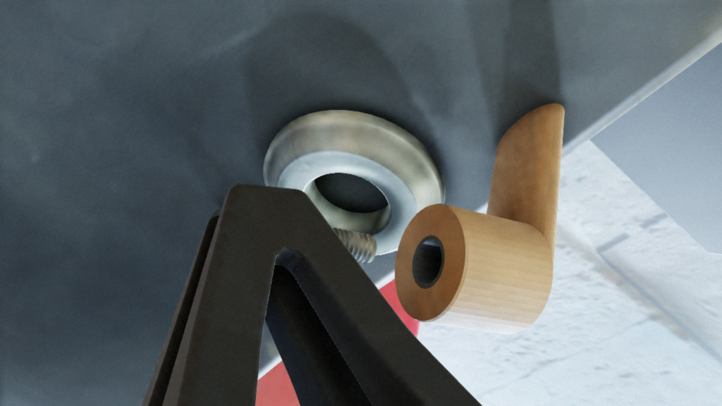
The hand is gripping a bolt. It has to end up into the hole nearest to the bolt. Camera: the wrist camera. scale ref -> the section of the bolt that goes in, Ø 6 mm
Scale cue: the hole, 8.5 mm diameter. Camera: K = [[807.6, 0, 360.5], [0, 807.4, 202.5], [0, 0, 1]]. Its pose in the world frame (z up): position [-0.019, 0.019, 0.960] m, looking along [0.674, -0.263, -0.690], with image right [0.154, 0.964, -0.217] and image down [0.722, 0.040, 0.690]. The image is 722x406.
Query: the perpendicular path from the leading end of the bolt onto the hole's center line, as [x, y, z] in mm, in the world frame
[-3.5, 5.5, 4.1]
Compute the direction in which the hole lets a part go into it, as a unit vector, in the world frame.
[0.60, 0.69, -0.40]
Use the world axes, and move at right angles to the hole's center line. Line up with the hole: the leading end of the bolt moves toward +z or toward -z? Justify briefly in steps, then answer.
Move toward the bottom of the picture ≈ 0.2 mm, along [0.64, -0.12, 0.76]
Move further from the camera ≈ -7.7 mm, along [0.47, -0.71, -0.52]
z: 0.2 × 0.76 + -7.7 × -0.52 = 4.2 mm
Final answer: +z
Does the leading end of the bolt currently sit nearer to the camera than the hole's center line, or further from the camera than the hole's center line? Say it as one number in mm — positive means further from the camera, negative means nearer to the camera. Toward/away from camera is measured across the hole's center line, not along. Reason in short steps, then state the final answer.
Leading end at (370, 250), hole at (427, 261)
Gap along the axis ≈ 8.3 mm
Pushed straight in, it lands at (405, 256)
Its miss has a component of 22.6 px further from the camera
Scale that way ≈ 2.93 px/mm
Offset = 22.6 / 2.93 = 7.7 mm
Final answer: +7.7
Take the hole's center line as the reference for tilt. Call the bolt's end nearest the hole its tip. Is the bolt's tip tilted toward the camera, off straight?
Yes.
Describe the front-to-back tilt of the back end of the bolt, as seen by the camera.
Leaning away from the camera
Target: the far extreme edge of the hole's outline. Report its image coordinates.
(415, 259)
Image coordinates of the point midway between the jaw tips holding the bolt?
(255, 206)
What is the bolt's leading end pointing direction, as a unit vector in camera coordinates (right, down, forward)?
[0.88, 0.19, 0.43]
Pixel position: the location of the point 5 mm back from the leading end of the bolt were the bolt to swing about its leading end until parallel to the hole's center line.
(348, 245)
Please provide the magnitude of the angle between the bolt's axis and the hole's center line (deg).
5°
